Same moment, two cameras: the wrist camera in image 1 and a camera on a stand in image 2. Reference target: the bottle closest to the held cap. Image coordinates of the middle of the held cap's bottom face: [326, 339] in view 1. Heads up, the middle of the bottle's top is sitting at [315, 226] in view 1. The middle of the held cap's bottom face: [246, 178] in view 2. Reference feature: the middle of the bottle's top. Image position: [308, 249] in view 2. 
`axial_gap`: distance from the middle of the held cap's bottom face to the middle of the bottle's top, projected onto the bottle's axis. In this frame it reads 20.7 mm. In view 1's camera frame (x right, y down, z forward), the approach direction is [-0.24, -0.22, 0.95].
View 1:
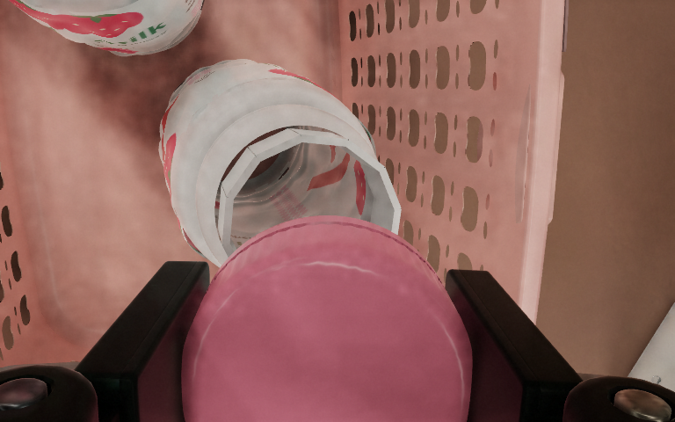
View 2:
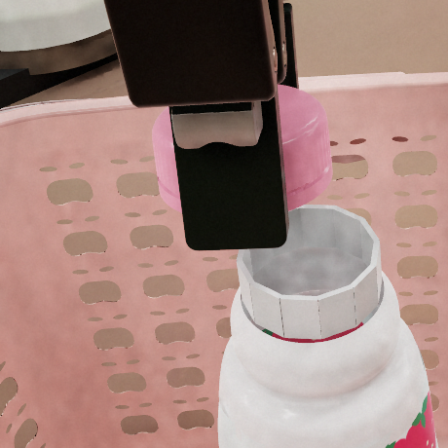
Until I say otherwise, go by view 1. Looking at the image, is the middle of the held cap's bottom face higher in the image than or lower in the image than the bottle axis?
Lower
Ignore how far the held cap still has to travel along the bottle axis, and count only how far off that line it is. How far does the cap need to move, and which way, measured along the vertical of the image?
12.7 mm toward the top
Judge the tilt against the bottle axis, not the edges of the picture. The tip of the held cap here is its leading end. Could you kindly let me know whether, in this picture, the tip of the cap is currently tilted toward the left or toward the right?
The tip is tilted toward the right.
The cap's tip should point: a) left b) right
a
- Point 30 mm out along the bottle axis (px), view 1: [359, 281]
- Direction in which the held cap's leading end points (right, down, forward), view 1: [-0.04, -0.24, 0.97]
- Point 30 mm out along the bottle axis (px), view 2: [297, 150]
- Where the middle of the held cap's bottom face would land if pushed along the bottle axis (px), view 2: [255, 245]
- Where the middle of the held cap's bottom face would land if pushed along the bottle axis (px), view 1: [302, 292]
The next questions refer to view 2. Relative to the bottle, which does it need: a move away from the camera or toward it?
toward
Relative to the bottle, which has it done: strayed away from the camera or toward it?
away
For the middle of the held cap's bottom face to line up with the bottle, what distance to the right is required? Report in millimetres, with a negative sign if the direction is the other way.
12.4
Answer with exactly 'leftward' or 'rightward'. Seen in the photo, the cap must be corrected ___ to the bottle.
rightward
